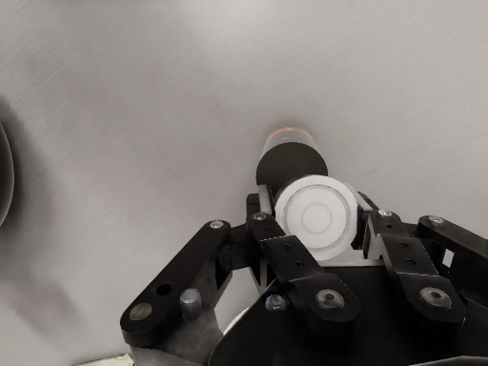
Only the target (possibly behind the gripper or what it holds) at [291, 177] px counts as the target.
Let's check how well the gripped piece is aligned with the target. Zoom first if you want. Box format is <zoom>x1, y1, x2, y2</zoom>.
<zoom>190, 80, 400, 290</zoom>
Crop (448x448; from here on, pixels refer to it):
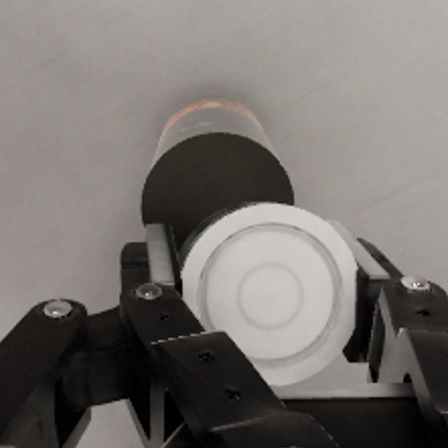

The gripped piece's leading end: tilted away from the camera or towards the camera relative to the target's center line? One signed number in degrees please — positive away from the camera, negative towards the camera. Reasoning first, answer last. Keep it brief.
Leading end at [256, 286]
10 mm back along its center line: [267, 294]
If it were straight, that would be at [259, 304]
The difference has a component of 8.7 px towards the camera
At about 4.11 px/mm, that's 8.7 / 4.11 = 2.1 mm
Its rear end leans asin(2.1 / 10) = 12° that way, so its leading end points away from the camera
Answer: 12

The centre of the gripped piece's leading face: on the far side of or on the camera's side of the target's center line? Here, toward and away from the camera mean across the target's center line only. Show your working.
Leading end at [256, 286], target at [216, 208]
Gap along the axis ≈ 20.0 mm
Pushed straight on, it lands at [250, 256]
Its miss has a component of 51.9 px away from the camera
Scale that way ≈ 3.55 px/mm
Offset = 51.9 / 3.55 = 14.6 mm
Answer: far side

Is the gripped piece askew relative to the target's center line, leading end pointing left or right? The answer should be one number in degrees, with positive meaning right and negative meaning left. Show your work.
Leading end at [256, 286]
10 mm back along its center line: [267, 294]
If it were straight, that would be at [259, 304]
The difference has a component of 8.8 px right
At about 4.58 px/mm, that's 8.8 / 4.58 = 1.9 mm
Its rear end leans asin(1.9 / 10) = 11° that way, so its leading end points left
Answer: -11

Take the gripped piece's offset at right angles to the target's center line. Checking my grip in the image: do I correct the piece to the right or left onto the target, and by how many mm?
Left, 7.1 mm

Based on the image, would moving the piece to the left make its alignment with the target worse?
No

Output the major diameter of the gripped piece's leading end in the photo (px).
170 px

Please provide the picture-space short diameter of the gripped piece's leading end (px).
165 px

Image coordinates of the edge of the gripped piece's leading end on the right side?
[339, 273]

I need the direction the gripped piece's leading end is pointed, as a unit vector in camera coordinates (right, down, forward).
[-0.02, -0.07, 1.00]

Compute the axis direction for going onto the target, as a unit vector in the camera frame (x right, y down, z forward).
[0.13, -0.30, 0.94]

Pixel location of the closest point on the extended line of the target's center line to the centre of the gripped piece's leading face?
[218, 232]

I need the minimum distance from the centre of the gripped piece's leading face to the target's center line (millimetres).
16.2 mm
